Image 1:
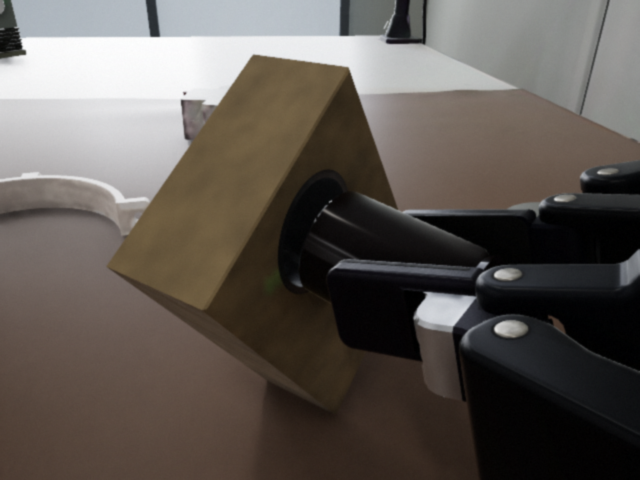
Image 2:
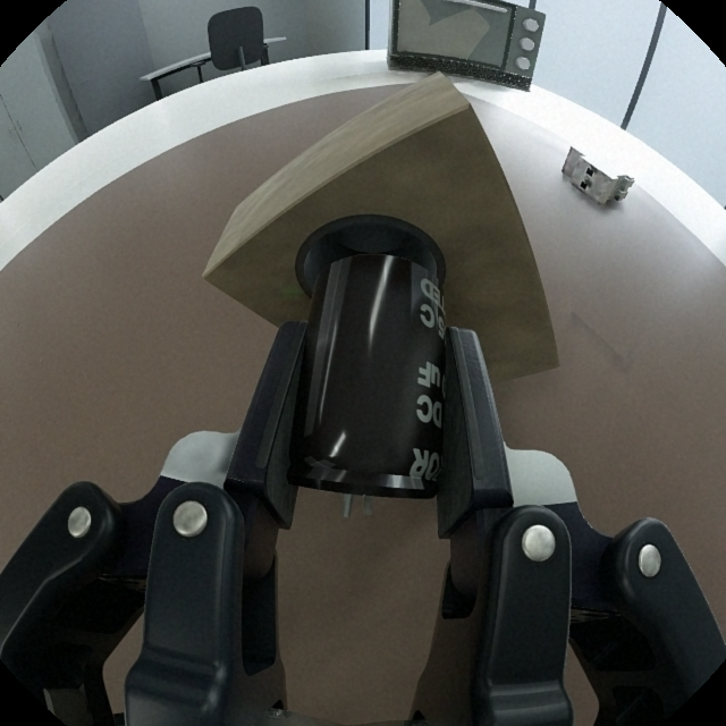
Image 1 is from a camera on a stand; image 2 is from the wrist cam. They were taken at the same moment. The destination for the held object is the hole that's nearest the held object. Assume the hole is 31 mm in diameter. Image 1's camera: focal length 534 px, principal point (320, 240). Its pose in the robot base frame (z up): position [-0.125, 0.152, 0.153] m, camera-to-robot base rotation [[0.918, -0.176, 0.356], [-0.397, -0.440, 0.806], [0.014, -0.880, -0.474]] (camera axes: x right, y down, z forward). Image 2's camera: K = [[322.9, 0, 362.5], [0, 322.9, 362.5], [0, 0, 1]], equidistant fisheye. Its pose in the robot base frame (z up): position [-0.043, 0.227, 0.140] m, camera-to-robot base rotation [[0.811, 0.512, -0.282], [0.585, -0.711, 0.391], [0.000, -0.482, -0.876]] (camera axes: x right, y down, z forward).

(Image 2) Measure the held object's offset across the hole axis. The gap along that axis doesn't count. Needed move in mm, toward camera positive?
2.4 mm

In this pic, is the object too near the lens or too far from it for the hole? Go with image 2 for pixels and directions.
Too far
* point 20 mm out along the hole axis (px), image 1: (381, 253)
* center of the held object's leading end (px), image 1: (331, 240)
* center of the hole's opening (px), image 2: (370, 276)
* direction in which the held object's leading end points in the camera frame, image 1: [-0.79, -0.40, 0.46]
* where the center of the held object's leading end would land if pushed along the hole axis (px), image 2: (379, 283)
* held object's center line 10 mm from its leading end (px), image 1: (360, 255)
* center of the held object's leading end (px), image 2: (379, 293)

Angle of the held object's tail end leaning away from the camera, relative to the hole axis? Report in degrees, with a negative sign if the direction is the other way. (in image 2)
7

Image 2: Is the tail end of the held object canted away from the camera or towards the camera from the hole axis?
away
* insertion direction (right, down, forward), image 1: [-0.84, -0.27, 0.48]

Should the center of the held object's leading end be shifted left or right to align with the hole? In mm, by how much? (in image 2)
2.2 mm left

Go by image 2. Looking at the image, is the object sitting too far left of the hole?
No
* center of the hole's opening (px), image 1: (316, 232)
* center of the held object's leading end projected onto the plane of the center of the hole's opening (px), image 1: (321, 237)

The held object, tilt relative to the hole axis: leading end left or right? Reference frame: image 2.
right
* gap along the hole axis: 3.3 mm
